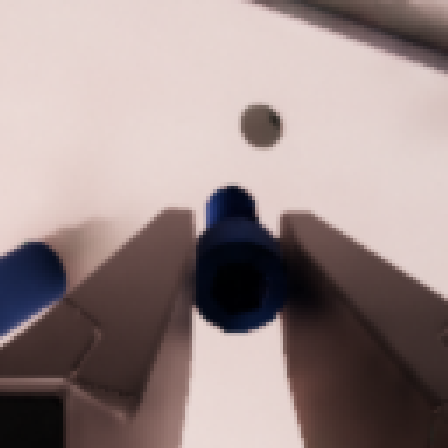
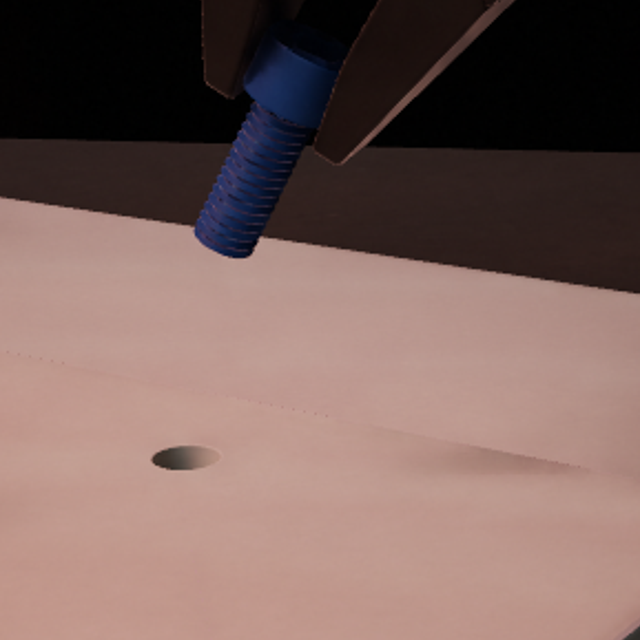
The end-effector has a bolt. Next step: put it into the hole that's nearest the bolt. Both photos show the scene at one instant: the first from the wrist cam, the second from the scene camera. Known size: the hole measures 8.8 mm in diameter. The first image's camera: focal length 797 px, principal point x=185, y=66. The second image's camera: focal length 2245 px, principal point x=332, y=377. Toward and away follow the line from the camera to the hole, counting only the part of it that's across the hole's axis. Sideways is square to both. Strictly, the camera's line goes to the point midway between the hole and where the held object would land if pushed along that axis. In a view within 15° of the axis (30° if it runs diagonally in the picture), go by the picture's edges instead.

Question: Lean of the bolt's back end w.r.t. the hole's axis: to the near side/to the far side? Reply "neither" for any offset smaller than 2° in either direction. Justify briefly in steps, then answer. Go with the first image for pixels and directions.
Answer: Leading end at x=231, y=208
20 mm back along its center line: x=236, y=259
If it were straight, that would be at x=167, y=252
The difference has a component of 45.3 px to the near side
At about 5.96 px/mm, that's 45.3 / 5.96 = 7.6 mm
Its back end leans asin(7.6 / 20) = 22° that way, so its leading end points to the far side
Answer: near side
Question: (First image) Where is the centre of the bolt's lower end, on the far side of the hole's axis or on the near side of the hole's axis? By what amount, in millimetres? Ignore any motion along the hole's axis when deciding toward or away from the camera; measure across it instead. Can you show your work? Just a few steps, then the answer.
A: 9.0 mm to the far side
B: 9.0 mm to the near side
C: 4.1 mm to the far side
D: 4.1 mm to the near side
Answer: The first image: leading end at x=231, y=208, hole at x=261, y=126
The second image: leading end at x=222, y=241, hole at x=186, y=457
Let g be the gap along the axis, d the offset away from the first image's camera, and s the offset downward in the first image
s ≈ 9.5 mm
In the first image it looks 10.5 mm out along the axis: 0.46 g + 0.89 d - 0.06 s = 10.5
In the second image it looks 26.7 mm out along the axis: 0.93 g - 0.08 d - 0.35 s = 26.7
Solving: g = 31.9 mm, d = -4.1 mm
Answer: D
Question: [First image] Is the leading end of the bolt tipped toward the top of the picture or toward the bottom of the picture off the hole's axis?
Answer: up
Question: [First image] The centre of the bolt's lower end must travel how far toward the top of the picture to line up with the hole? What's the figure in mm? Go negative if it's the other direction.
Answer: 9.5
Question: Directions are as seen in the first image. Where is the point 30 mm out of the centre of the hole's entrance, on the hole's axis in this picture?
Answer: x=187, y=165
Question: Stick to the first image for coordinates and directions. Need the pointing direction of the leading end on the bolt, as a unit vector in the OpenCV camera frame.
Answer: [0.02, -0.18, 0.98]
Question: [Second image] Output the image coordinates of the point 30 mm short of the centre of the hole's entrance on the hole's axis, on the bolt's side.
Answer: x=173, y=239
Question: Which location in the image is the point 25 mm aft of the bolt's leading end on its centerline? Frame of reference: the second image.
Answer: x=305, y=69
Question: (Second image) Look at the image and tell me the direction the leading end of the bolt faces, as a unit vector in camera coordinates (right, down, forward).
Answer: [-0.42, 0.80, 0.43]
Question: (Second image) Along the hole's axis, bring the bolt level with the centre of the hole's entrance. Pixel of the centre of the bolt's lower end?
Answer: x=234, y=477
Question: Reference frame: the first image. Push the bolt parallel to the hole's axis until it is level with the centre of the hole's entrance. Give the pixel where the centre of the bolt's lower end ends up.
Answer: x=302, y=158
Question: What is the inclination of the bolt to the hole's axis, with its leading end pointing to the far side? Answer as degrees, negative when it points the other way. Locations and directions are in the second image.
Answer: 12
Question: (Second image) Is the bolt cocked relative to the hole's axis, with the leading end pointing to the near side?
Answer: no
